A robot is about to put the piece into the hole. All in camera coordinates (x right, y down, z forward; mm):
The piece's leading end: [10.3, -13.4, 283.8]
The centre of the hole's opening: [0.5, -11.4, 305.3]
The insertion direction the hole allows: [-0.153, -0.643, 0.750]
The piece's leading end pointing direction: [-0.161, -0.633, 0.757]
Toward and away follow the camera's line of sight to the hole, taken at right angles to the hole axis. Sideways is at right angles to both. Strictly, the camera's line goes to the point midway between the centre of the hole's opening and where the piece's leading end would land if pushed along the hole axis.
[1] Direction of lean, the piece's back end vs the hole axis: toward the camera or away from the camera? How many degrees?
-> Toward, 1°

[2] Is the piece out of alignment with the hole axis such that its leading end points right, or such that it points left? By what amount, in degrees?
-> Left, 1°

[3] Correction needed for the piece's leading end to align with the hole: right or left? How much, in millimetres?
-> Left, 10.7 mm

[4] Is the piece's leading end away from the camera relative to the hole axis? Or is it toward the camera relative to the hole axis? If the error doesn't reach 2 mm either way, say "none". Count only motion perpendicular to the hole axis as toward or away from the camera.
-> Toward
